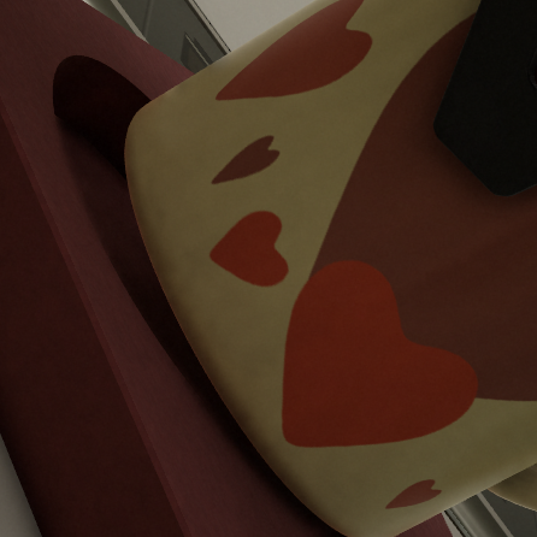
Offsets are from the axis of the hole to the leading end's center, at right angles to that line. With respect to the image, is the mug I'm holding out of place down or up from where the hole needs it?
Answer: down
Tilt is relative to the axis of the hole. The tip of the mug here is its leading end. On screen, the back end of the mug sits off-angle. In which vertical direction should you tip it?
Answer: Up
